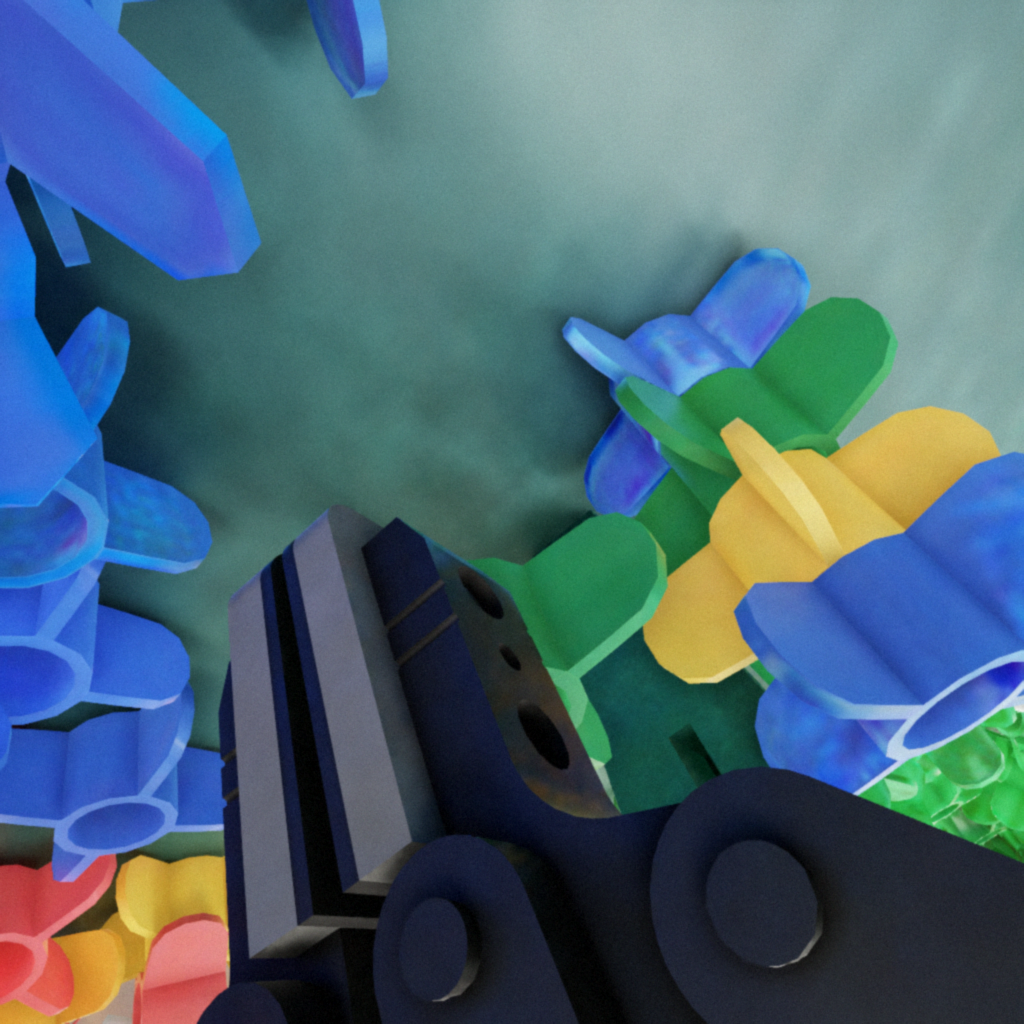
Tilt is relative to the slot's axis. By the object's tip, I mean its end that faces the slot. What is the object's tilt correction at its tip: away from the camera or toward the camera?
The tip needs 5° away from the camera.
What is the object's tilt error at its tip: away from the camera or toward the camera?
The tip is off by 5° toward the camera.
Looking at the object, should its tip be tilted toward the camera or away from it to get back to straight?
away
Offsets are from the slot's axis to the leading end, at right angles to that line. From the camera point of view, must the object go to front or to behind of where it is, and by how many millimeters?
To front, 13 mm
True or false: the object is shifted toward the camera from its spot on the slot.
False
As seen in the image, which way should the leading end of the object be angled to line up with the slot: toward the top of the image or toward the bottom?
top
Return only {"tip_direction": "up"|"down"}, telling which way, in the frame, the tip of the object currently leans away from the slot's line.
{"tip_direction": "down"}
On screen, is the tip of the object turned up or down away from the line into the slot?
down
